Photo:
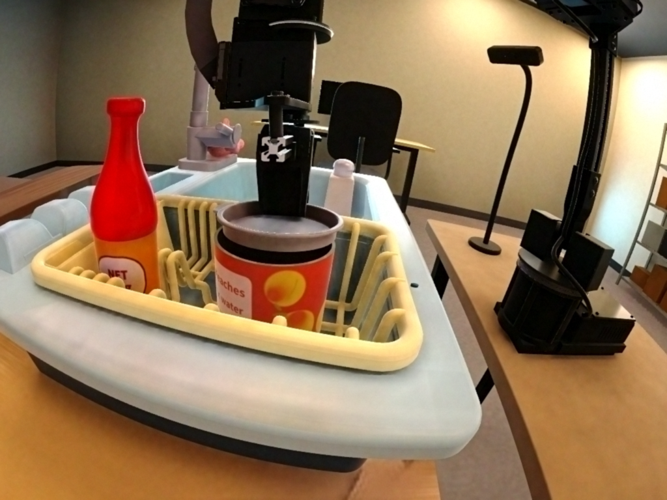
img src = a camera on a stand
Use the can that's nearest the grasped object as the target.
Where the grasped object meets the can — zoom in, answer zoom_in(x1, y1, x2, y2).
zoom_in(170, 150, 400, 380)
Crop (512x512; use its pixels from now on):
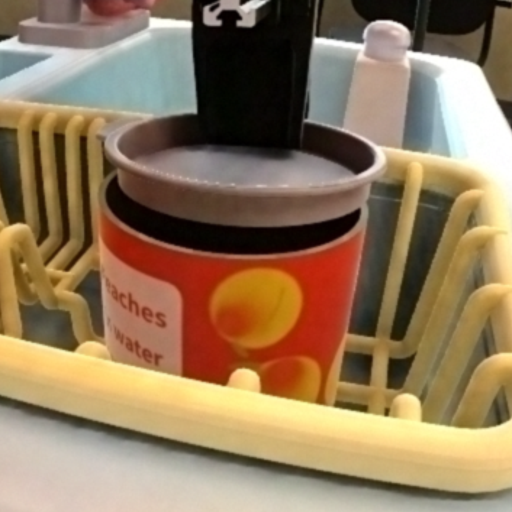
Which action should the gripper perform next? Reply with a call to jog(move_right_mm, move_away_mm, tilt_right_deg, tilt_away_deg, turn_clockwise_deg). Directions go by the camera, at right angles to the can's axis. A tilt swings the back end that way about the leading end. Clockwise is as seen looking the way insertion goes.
jog(-2.2, -2.1, 1, -4, 0)
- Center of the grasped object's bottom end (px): (244, 179)
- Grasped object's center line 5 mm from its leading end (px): (245, 158)
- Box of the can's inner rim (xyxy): [105, 150, 361, 255]
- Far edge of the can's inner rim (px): (237, 151)
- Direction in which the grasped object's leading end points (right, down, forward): [-0.12, 0.93, 0.36]
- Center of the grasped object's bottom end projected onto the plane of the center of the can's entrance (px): (243, 191)
